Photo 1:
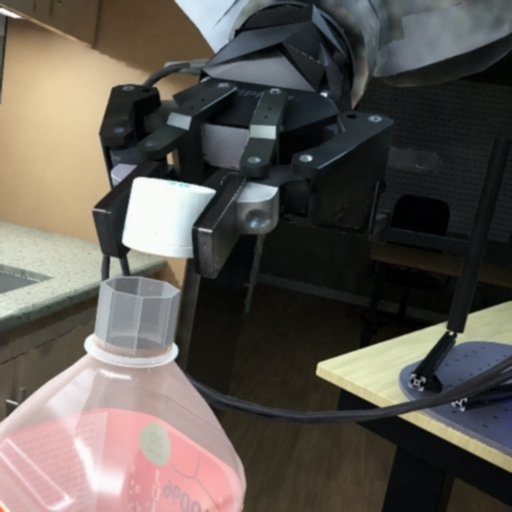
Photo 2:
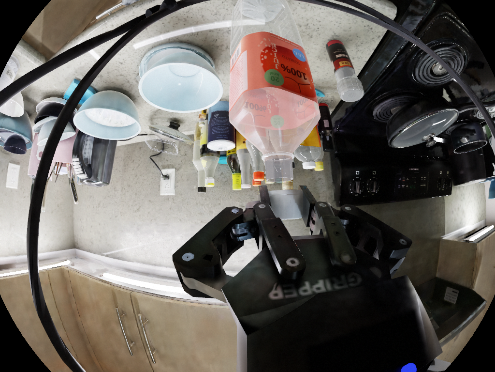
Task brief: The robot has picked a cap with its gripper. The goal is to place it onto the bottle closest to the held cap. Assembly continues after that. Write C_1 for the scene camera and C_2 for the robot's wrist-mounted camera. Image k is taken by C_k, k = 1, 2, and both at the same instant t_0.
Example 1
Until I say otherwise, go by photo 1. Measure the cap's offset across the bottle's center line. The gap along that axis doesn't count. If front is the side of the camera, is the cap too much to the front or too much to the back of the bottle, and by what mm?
Too much to the back, 11.7 mm.
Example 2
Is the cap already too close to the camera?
No
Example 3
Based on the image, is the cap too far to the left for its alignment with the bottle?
No
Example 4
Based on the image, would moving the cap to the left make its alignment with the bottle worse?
No
